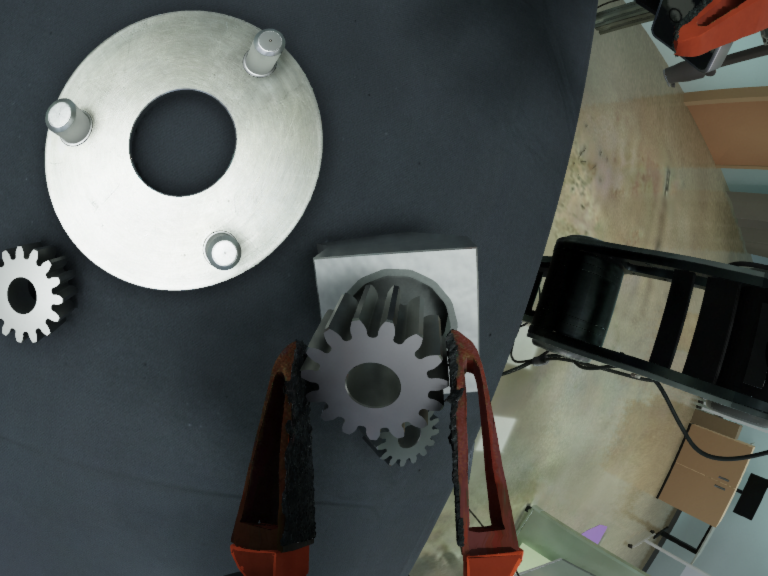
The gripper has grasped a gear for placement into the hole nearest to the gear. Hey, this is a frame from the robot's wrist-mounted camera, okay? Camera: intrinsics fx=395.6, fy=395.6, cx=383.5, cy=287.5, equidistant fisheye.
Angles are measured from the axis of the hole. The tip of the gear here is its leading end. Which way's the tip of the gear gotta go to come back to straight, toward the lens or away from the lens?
Away
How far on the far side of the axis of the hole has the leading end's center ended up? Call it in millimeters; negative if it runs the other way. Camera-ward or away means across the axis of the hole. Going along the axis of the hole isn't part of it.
-4.6
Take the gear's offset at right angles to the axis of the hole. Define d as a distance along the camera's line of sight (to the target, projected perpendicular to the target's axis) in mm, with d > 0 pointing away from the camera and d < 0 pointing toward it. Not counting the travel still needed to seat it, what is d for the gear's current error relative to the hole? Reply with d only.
-4.6
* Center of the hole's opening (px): (396, 328)
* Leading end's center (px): (382, 342)
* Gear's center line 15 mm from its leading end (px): (376, 366)
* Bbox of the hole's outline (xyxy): [342, 275, 450, 375]
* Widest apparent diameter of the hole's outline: 108 px
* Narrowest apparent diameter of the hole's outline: 100 px
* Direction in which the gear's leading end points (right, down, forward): [0.10, -0.36, 0.93]
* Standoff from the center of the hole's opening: 27.4 mm
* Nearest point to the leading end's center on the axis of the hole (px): (392, 357)
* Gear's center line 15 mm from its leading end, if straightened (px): (377, 361)
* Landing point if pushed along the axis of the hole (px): (387, 316)
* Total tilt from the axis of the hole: 7 deg
